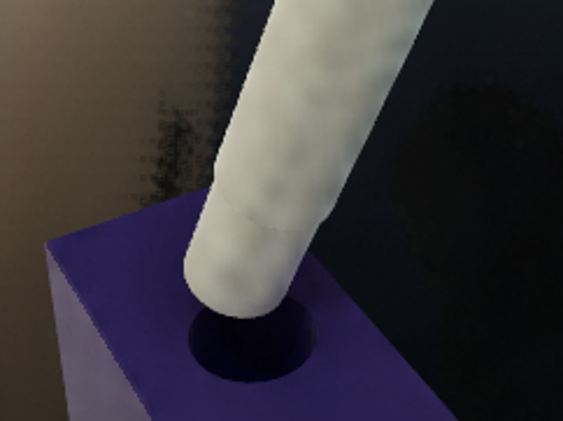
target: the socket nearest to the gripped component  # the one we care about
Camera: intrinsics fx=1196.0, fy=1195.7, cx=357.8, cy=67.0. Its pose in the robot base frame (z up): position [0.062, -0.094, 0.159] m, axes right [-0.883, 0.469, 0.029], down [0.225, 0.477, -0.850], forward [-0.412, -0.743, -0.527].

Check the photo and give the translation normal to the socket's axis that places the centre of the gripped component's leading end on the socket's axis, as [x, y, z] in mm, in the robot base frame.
[-0.4, 4.9, 0.0]

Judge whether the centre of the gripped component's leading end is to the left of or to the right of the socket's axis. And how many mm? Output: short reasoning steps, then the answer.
Leading end at (233, 279), socket at (253, 334)
Gap along the axis ≈ 4.9 mm
Pushed straight in, it lands at (234, 309)
Its miss has a component of 17.9 px to the left
Scale that way ≈ 8.29 px/mm
Offset = 17.9 / 8.29 = 2.2 mm
So: Left, 2.2 mm

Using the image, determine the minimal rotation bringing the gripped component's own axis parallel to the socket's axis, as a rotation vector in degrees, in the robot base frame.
[14, 13, 0]

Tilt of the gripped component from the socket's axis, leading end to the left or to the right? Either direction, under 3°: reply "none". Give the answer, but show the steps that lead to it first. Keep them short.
Leading end at (233, 279)
30 mm back along its center line: (310, 100)
If it were straight, that would be at (226, 68)
The difference has a component of 82.4 px to the right
At about 9.4 px/mm, that's 82.4 / 9.4 = 8.8 mm
Its back end leans asin(8.8 / 30) = 17° that way, so its leading end points to the left
So: Left

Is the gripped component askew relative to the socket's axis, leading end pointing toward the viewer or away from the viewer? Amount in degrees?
Away, 9°

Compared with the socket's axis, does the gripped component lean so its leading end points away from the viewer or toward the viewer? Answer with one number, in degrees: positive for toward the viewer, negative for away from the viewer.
-9

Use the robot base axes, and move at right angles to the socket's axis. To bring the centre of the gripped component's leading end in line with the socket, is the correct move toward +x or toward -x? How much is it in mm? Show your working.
Move to the right ≈ 2.2 mm, along [-0.93, 0.38, 0.00]
Move away from the viewer ≈ -4.4 mm, along [-0.38, -0.93, 0.00]
x: 2.2 × -0.93 + -4.4 × -0.38 = -0.4 mm
So: -x, 0.4 mm

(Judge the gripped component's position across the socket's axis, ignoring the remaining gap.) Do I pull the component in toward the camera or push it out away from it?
Pull it in toward the camera, 4.4 mm.

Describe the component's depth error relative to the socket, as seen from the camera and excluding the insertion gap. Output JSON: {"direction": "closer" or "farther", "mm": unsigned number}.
{"direction": "farther", "mm": 4.4}

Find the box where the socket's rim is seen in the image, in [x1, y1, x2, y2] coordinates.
[188, 290, 317, 382]

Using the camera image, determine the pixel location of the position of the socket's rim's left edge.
(187, 337)

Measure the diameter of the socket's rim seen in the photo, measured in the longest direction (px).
129 px

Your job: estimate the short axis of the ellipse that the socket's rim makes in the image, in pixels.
92 px

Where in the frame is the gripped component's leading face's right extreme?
(284, 287)

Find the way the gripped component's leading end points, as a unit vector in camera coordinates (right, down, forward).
[-0.33, 0.74, 0.59]

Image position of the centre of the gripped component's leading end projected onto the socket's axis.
(252, 304)
